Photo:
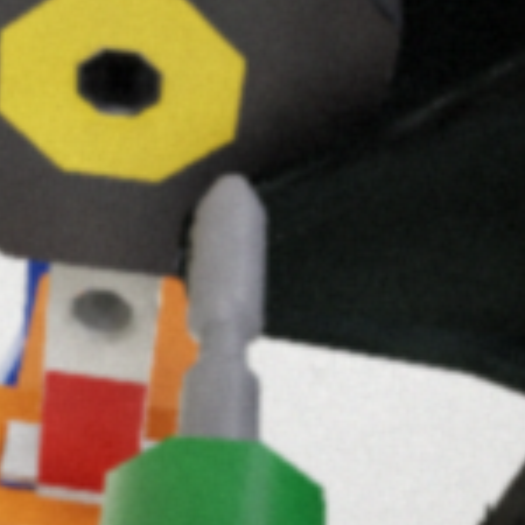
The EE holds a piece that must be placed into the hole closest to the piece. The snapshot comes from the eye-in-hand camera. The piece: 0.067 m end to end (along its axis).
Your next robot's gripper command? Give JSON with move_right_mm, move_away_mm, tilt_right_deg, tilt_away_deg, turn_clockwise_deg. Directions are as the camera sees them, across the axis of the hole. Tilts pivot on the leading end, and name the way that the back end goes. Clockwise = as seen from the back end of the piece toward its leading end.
{"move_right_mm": -10.9, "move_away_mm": -0.8, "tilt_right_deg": 0, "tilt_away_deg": 0, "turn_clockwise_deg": 0}
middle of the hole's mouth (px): [119, 85]
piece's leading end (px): [232, 185]
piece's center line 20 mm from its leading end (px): [222, 361]
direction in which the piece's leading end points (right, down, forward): [0.09, -0.61, 0.79]
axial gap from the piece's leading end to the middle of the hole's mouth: 1.07 cm
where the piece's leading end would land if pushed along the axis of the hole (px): [237, 105]
